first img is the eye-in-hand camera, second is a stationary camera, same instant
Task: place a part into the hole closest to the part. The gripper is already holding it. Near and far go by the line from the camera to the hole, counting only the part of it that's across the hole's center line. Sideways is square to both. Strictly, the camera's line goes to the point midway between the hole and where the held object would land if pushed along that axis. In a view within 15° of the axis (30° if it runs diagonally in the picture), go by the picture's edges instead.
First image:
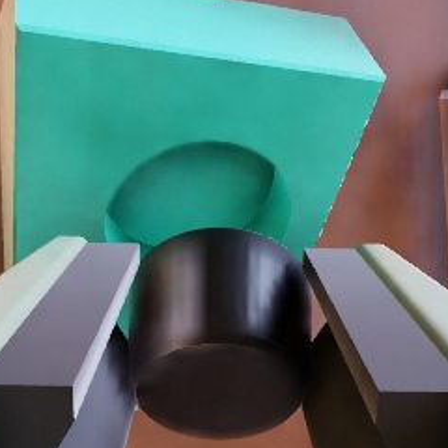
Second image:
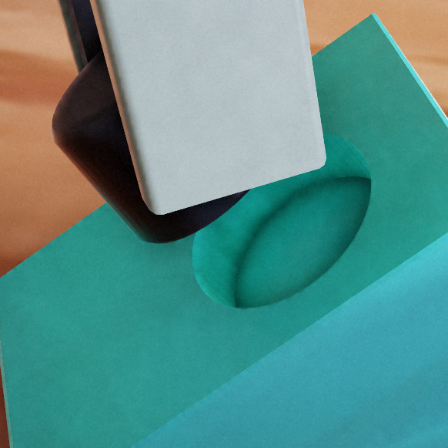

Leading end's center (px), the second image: [211, 167]
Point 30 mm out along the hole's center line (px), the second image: [159, 92]
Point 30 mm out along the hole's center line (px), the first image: [237, 356]
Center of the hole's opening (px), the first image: [200, 222]
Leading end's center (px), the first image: [220, 295]
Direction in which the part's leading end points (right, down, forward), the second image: [0.57, 0.63, 0.53]
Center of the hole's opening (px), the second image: [278, 217]
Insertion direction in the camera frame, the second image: [0.47, 0.55, 0.69]
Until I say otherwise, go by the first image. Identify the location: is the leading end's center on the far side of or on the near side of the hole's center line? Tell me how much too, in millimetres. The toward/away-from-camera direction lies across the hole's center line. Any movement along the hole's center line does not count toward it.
Far side, 2.1 mm
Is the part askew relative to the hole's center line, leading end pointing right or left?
Right
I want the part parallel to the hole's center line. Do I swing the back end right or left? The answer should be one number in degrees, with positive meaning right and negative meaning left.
11
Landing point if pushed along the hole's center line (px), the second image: [270, 227]
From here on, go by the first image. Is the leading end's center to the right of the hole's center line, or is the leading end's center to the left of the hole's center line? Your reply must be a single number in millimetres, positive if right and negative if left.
0.0
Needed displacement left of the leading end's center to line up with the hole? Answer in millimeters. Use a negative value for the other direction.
0.0
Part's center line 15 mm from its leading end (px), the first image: [220, 370]
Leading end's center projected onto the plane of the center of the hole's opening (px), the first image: [202, 231]
